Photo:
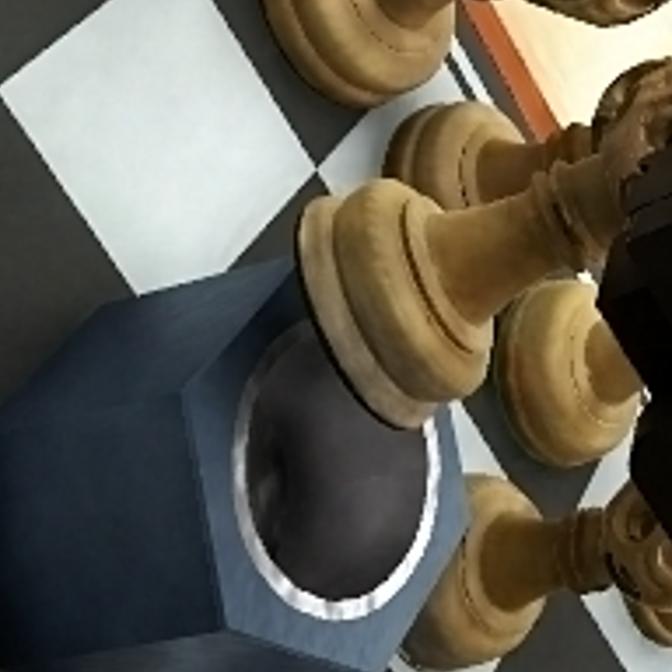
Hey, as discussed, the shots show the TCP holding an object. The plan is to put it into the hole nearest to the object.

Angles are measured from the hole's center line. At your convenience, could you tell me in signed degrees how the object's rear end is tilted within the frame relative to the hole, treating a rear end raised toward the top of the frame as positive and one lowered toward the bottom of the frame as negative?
+13°

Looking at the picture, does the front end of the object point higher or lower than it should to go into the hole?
lower

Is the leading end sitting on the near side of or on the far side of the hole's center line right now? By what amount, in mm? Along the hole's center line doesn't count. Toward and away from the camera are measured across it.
Near side, 7.5 mm

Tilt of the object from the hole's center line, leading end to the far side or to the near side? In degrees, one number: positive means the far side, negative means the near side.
-19

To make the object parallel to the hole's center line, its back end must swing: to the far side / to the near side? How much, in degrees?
Near side, 19 deg

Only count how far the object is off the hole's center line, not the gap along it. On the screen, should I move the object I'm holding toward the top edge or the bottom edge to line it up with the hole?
bottom

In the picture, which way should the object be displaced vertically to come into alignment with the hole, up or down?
Down
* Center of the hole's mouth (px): [342, 462]
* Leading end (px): [360, 315]
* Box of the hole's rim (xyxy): [246, 331, 428, 602]
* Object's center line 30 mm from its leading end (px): [599, 199]
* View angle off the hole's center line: 49 deg
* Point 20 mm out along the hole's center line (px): [480, 433]
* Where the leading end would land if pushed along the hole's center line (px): [276, 336]
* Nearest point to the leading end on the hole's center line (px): [425, 445]
